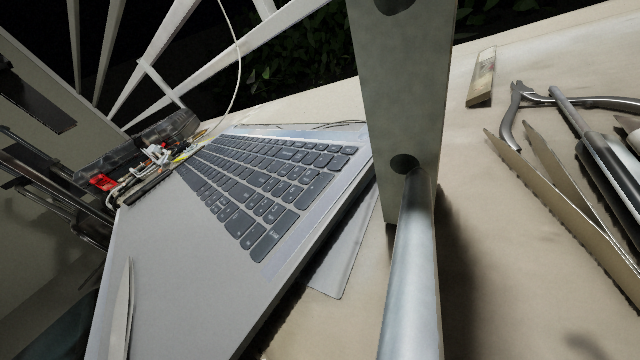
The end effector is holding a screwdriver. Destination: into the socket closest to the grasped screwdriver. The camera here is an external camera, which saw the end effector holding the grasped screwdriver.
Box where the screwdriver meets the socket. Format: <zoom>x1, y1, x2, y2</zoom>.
<zoom>350, 120, 480, 250</zoom>
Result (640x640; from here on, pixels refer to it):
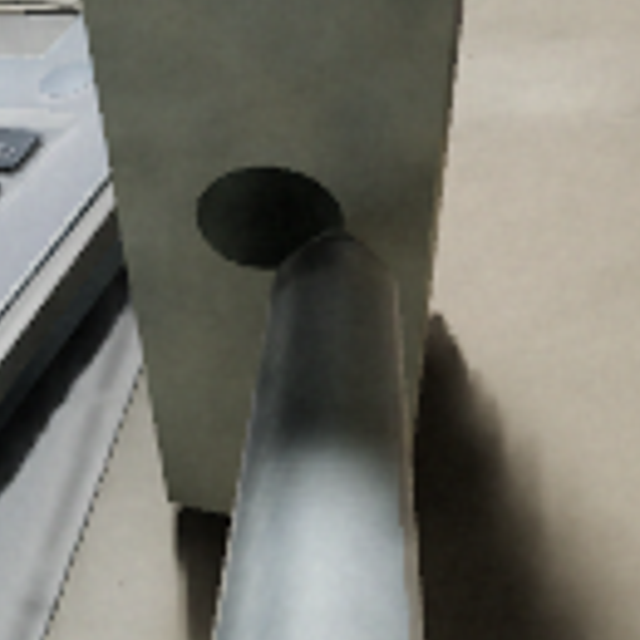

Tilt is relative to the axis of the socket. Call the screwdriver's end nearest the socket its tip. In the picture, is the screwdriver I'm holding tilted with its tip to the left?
Yes

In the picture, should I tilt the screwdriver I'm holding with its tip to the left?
No

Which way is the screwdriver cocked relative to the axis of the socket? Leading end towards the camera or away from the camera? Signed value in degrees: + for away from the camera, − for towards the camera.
20

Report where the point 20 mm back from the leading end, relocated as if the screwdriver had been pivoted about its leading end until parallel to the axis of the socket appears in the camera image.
[289, 453]

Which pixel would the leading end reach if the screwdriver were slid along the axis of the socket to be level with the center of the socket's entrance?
[336, 234]

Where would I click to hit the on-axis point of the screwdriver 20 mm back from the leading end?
[328, 376]

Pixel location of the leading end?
[334, 242]

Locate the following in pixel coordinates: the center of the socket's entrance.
[267, 221]

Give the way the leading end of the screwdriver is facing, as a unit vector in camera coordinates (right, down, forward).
[0.42, -0.44, 0.79]

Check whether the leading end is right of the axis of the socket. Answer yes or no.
Yes

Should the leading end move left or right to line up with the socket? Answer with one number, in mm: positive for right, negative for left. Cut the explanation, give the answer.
-5.0

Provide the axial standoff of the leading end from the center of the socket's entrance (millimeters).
0.9
